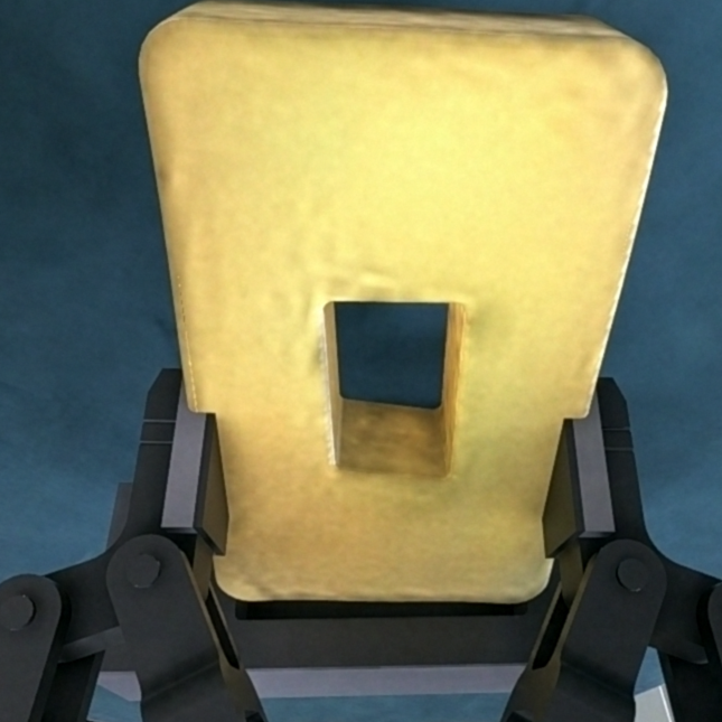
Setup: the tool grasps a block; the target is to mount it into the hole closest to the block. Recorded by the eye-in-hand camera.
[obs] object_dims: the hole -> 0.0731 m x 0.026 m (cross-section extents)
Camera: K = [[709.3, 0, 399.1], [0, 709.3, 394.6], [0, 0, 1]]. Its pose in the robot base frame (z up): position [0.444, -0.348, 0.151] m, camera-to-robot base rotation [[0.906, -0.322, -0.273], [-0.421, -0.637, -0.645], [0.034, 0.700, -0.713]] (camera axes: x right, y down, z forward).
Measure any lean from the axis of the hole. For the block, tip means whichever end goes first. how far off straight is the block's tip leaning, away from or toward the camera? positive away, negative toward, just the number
-23°
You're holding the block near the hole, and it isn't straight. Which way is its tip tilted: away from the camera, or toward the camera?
toward
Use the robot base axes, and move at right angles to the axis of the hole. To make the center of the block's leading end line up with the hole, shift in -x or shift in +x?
+x
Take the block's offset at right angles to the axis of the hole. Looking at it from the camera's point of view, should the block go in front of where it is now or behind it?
behind
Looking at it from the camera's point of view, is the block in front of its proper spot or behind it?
front
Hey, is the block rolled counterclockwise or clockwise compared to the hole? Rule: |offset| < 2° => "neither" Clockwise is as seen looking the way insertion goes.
neither
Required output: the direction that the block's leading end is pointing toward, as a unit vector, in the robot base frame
[-0.46, -0.87, 0.16]
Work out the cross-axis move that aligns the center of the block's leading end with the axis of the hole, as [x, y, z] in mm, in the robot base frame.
[0.7, 0.9, -4.2]
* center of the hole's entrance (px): [382, 566]
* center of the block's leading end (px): [382, 562]
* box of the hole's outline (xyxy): [234, 517, 528, 620]
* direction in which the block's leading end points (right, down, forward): [-0.04, 0.82, 0.57]
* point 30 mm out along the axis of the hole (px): [384, 523]
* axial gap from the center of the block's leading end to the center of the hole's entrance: 16.4 mm
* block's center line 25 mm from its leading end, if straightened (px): [385, 523]
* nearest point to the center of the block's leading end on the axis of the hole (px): [383, 544]
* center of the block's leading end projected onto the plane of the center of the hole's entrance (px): [381, 583]
